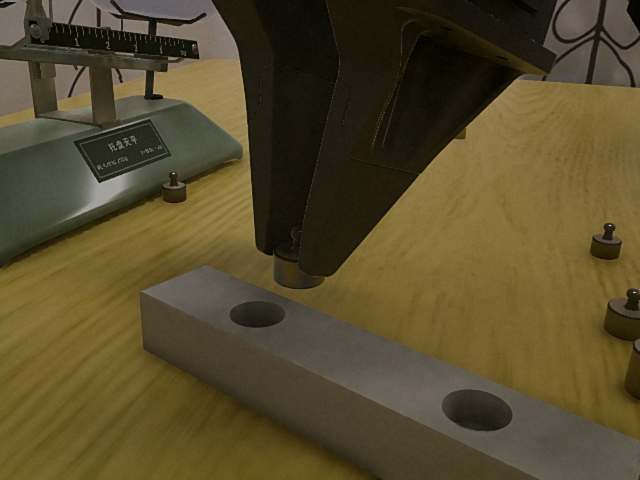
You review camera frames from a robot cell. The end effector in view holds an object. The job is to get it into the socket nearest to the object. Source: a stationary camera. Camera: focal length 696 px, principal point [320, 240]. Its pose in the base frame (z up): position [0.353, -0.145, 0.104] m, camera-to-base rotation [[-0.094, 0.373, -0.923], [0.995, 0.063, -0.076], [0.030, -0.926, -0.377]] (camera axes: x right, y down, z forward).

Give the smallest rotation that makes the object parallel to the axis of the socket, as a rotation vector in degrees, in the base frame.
[0, -1, 0]
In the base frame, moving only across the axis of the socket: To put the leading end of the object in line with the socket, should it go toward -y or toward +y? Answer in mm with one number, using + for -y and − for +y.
10.5
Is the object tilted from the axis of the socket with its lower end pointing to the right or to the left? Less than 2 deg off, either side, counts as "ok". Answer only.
ok
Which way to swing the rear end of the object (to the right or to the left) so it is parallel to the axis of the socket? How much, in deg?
0 deg
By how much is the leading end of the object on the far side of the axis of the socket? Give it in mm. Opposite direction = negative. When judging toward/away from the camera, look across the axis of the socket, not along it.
5.8
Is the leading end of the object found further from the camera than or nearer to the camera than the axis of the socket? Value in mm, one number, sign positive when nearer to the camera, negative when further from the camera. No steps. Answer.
-5.8
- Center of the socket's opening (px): [257, 313]
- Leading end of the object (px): [299, 278]
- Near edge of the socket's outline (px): [256, 327]
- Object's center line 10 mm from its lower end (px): [300, 245]
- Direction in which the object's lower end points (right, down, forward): [-0.03, 0.92, 0.39]
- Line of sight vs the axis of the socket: 62 deg
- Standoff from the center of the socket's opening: 8.1 mm
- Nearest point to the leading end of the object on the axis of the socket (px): [257, 287]
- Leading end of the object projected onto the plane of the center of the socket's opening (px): [298, 304]
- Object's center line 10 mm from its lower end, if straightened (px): [300, 245]
